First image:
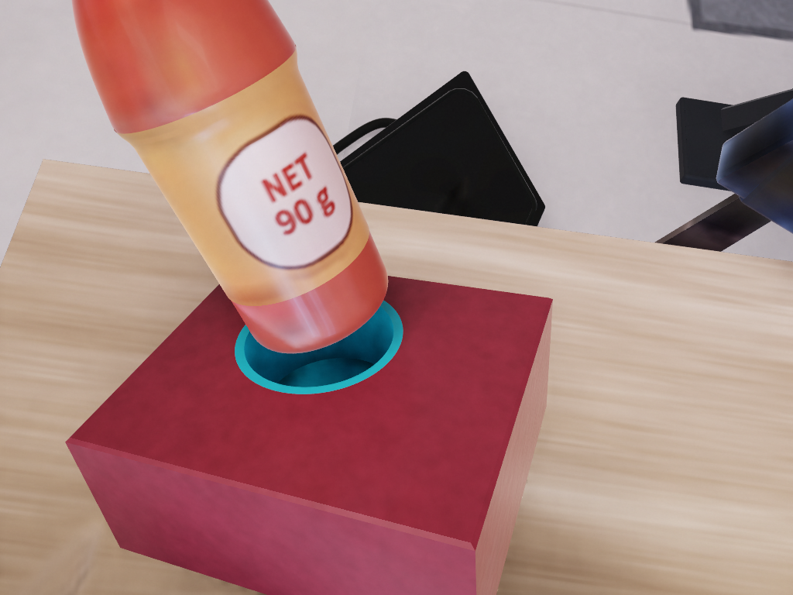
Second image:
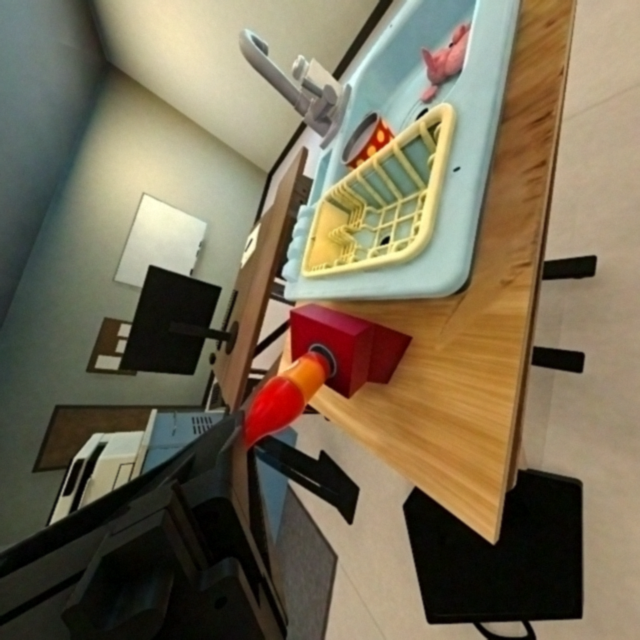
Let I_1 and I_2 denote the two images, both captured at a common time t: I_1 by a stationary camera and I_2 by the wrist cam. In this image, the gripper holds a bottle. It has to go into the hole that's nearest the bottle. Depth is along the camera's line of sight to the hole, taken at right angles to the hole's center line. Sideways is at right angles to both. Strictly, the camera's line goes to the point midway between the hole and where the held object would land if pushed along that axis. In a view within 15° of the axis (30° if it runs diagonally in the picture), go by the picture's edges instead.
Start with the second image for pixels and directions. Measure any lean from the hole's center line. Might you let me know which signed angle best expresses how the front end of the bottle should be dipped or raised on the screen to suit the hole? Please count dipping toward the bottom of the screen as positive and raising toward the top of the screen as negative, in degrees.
+7.8°

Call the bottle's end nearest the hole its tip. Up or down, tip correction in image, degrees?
Down 7.8°

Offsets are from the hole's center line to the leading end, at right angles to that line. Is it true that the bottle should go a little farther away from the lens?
No

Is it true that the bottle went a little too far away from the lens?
Yes

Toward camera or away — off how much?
2.6 mm away from the camera.

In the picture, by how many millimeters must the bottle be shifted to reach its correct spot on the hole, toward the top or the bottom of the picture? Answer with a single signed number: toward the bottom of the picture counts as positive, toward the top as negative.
-0.7 mm

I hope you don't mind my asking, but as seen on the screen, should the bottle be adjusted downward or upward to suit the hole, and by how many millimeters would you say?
Upward, 0.7 mm

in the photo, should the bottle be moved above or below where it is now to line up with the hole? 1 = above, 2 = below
1

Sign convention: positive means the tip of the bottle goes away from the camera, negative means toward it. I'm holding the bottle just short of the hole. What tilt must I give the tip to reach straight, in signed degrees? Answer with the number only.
-13.6

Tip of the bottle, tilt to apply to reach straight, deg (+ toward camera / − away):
13.6°
